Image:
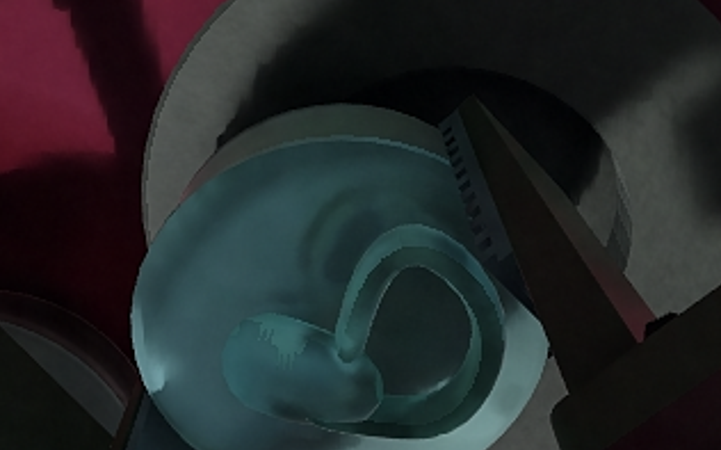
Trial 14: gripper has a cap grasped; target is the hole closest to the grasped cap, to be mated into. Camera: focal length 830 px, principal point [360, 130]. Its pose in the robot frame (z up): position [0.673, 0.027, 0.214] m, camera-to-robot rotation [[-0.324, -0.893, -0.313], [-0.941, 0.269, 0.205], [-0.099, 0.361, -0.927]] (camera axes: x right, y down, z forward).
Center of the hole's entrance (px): [450, 235]
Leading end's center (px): [342, 266]
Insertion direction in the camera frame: [0.10, -0.36, 0.93]
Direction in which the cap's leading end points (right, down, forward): [-0.02, -0.35, 0.94]
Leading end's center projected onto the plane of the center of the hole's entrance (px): [346, 247]
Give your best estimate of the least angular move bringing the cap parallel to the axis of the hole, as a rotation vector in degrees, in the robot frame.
[-7, 2, 0]
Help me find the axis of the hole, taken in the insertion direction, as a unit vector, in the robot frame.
[0.00, 0.00, -1.00]
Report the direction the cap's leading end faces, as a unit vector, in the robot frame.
[0.03, 0.12, -0.99]
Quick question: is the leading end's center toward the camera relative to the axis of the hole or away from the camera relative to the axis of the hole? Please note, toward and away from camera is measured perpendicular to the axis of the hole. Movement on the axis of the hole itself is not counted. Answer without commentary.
Away
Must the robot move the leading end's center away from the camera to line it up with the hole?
No
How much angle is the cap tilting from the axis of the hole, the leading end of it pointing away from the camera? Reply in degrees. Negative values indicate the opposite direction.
1
